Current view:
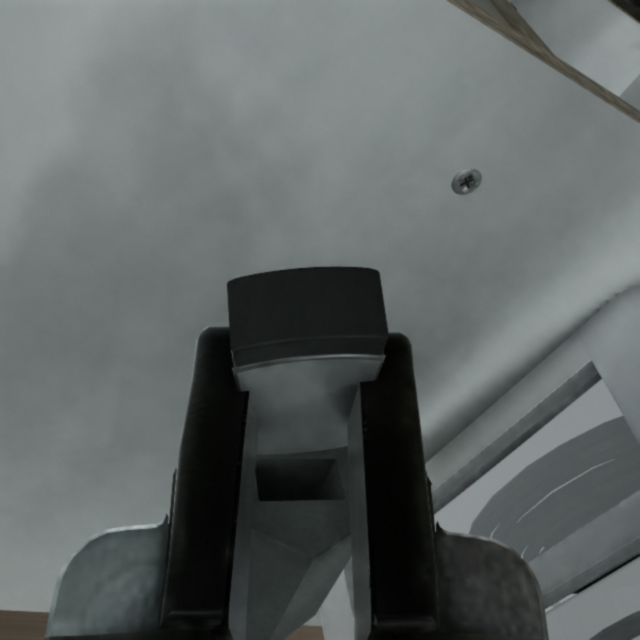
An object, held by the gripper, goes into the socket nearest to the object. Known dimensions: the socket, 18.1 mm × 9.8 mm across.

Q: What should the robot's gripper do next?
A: Swing the object's back end 4° to the right and 27° further from the camera, pivoting on its leading end. Move the object 4 mm to the right and 6 mm further from the camera. Then slide it straight in.
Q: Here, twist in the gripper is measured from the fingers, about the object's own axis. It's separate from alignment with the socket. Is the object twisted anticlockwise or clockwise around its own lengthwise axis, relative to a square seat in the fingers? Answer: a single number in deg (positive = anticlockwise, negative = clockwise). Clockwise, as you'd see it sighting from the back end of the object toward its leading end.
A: 7
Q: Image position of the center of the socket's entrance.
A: (299, 479)
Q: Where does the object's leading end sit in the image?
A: (299, 427)
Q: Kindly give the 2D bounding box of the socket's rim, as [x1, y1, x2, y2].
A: [253, 458, 345, 501]
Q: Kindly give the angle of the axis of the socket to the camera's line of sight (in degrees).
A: 35
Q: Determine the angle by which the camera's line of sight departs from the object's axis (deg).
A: 13
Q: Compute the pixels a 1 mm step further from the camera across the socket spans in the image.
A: 4.1
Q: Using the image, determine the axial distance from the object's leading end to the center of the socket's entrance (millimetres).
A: 23
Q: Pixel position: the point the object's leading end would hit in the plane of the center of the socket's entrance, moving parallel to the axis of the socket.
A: (272, 495)
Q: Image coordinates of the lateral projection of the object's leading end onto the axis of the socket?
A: (328, 412)
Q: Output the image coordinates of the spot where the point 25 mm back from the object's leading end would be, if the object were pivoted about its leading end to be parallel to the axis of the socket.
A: (339, 331)
